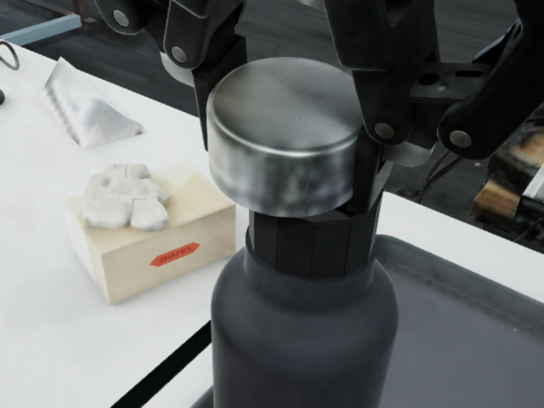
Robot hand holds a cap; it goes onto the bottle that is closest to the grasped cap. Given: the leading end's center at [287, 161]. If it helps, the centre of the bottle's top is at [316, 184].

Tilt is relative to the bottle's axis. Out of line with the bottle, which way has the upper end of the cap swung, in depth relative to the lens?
Toward the lens
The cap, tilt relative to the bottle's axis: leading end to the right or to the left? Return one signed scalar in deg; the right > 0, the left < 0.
-1
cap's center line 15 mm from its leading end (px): [289, 124]
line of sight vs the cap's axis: 49 deg
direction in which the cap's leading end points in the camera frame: [-0.04, 0.70, 0.71]
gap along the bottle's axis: 8.8 mm
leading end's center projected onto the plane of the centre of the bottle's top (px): [285, 184]
